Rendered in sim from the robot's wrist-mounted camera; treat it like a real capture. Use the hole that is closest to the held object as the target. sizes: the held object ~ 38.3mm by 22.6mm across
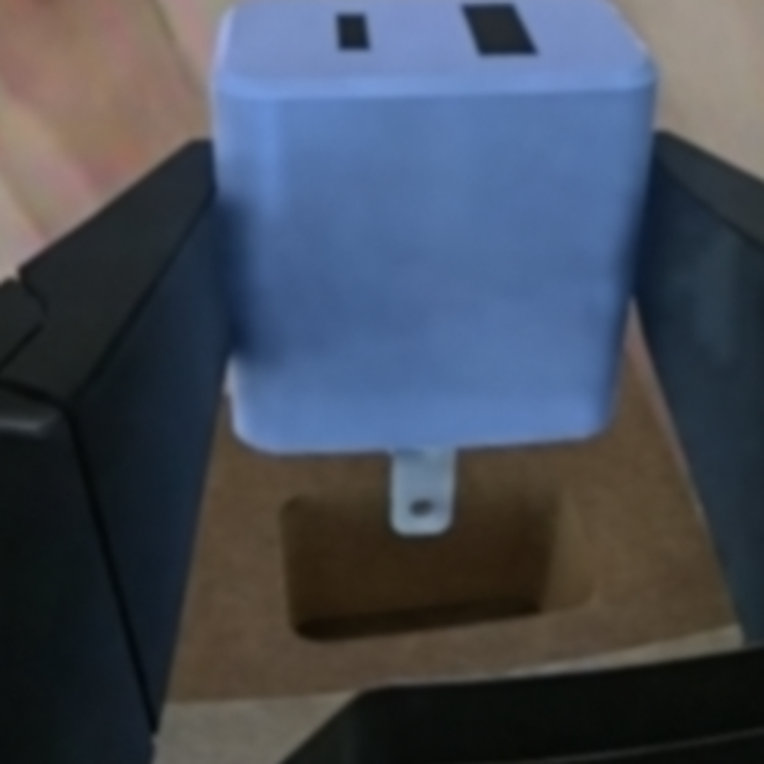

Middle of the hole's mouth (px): (434, 551)
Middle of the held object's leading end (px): (415, 488)
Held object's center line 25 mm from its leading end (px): (422, 316)
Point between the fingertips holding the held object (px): (421, 200)
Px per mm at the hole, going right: 7.7
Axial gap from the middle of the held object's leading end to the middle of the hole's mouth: 2.1 cm
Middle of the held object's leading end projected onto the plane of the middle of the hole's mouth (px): (411, 586)
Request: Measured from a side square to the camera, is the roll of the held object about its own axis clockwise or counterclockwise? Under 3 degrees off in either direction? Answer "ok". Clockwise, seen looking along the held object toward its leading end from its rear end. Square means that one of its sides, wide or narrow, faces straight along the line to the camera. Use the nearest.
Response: Counterclockwise
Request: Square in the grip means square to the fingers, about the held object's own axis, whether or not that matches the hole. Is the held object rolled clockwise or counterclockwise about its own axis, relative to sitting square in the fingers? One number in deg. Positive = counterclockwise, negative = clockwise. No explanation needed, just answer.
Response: 1
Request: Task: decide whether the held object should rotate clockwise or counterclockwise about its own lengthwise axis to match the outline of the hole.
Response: Counterclockwise
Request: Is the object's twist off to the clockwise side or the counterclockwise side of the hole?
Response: clockwise
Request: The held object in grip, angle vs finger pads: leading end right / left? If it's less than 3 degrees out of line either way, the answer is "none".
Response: none
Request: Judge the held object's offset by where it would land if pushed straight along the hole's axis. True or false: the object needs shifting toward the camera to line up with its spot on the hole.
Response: False
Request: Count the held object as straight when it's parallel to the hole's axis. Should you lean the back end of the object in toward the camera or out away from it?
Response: toward
